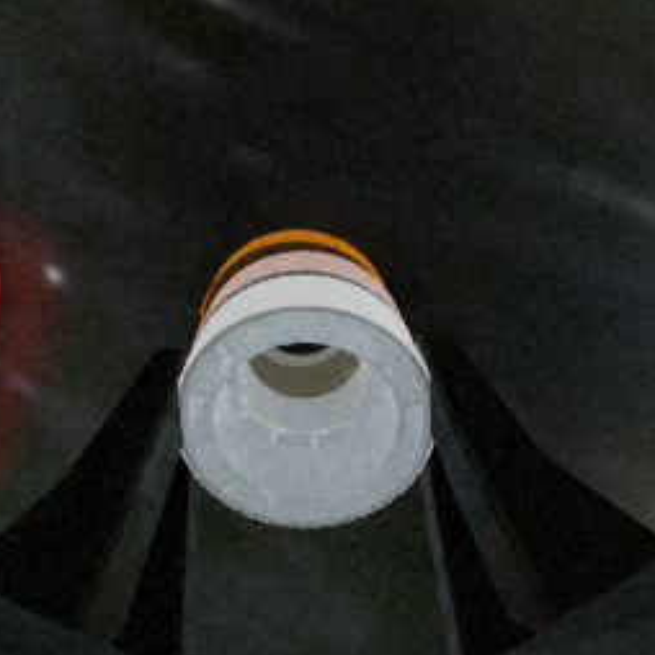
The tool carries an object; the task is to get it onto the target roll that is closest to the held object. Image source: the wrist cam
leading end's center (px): [305, 380]
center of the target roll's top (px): [303, 375]
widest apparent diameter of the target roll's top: 227 px
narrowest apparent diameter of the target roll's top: 201 px
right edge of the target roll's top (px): [418, 372]
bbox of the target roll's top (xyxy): [190, 268, 417, 470]
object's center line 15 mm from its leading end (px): [305, 419]
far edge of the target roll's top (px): [304, 471]
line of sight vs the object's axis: 22°
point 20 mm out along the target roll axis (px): [303, 418]
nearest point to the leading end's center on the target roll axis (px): [303, 419]
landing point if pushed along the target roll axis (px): [304, 341]
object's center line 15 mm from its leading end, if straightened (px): [305, 419]
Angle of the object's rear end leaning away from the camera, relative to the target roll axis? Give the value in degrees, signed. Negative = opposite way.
0
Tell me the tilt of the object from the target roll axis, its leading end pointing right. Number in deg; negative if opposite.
0
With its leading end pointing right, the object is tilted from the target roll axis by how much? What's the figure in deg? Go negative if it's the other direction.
0
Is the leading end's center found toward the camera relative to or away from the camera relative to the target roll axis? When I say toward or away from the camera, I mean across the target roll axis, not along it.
toward
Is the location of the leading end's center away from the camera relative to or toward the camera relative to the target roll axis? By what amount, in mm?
toward, 7.2 mm
